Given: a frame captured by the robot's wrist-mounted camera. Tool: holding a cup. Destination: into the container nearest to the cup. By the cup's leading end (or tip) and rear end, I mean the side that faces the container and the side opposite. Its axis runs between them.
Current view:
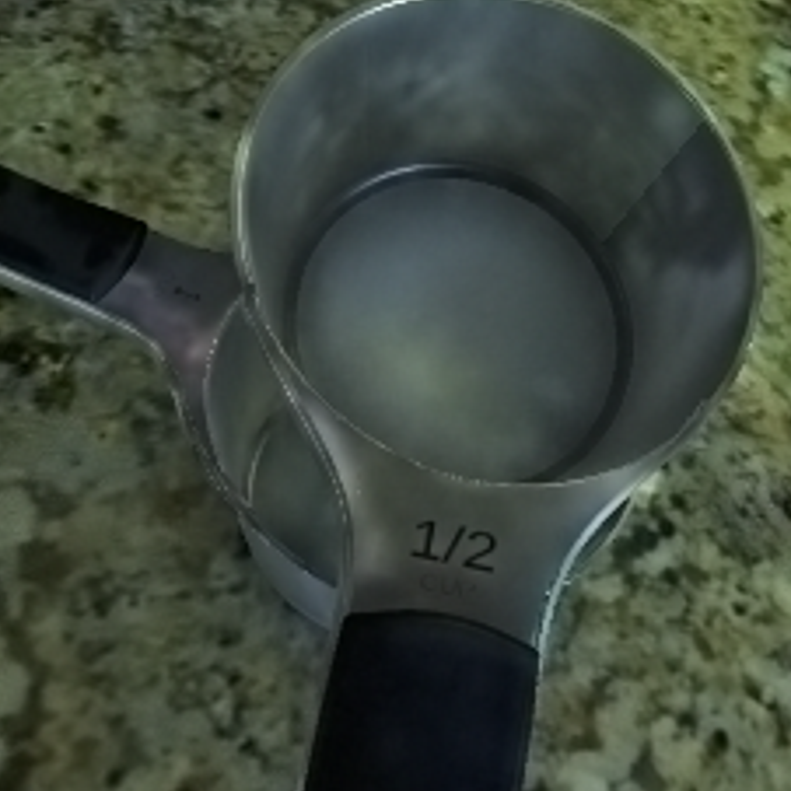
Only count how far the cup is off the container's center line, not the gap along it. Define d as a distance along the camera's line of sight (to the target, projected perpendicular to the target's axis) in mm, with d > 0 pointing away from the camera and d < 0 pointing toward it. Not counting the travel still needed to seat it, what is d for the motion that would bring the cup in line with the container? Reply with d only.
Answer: -6
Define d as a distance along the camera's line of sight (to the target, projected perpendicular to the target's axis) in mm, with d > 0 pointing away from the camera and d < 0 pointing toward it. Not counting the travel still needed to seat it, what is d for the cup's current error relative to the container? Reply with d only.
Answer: 6
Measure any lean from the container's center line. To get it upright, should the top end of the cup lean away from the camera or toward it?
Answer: away
